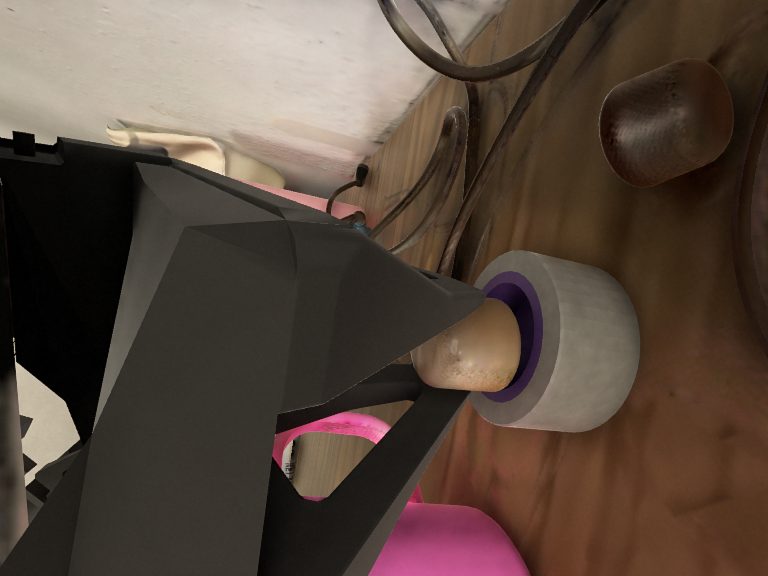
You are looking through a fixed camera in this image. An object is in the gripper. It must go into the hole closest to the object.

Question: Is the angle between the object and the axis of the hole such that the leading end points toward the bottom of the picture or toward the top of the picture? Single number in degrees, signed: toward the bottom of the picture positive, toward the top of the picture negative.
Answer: -4

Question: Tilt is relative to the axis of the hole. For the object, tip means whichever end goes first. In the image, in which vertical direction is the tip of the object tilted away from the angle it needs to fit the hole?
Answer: Up

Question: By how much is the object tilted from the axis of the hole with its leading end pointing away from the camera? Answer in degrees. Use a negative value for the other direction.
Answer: 1

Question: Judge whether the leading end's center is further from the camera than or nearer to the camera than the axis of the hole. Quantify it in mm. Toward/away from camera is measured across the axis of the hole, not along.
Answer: Nearer, 2.2 mm

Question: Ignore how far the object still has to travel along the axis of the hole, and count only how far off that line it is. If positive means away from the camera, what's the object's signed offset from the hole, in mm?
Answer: -2.2 mm

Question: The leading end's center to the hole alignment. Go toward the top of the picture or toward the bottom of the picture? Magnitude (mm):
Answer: Up, 2.9 mm

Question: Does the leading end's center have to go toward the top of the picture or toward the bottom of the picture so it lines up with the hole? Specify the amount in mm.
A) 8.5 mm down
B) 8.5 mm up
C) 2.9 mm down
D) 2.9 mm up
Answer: D
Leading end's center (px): [495, 344]
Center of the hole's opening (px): [499, 334]
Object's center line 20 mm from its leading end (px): [431, 340]
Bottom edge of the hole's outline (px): [492, 389]
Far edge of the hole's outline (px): [472, 331]
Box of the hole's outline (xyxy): [472, 282, 534, 389]
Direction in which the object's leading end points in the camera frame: [0.95, 0.10, 0.30]
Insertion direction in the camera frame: [0.95, 0.17, 0.28]
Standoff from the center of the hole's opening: 2.4 mm
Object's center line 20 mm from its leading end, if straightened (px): [431, 334]
